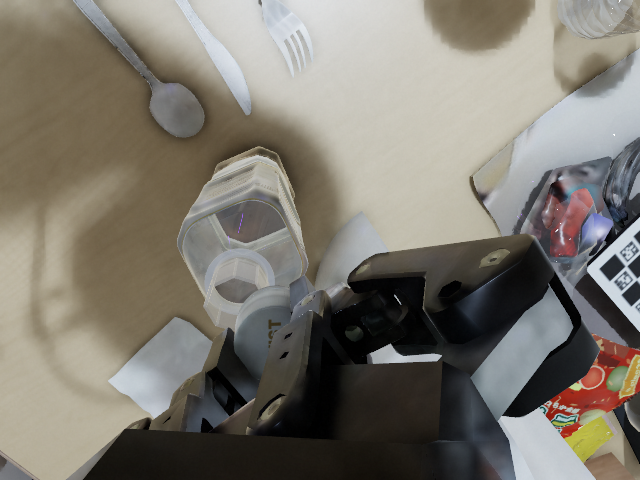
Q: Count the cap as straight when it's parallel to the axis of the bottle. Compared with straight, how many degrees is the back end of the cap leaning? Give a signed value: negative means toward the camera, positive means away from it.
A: -11°
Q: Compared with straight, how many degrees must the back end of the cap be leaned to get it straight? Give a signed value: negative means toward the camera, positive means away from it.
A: +11°
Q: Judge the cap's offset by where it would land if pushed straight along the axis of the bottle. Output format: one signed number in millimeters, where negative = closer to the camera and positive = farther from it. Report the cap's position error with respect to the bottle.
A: 4.7
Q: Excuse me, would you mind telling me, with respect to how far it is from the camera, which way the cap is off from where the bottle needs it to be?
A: Too far from the camera
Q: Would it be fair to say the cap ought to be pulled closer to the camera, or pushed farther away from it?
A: pulled
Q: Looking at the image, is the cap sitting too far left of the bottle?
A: No
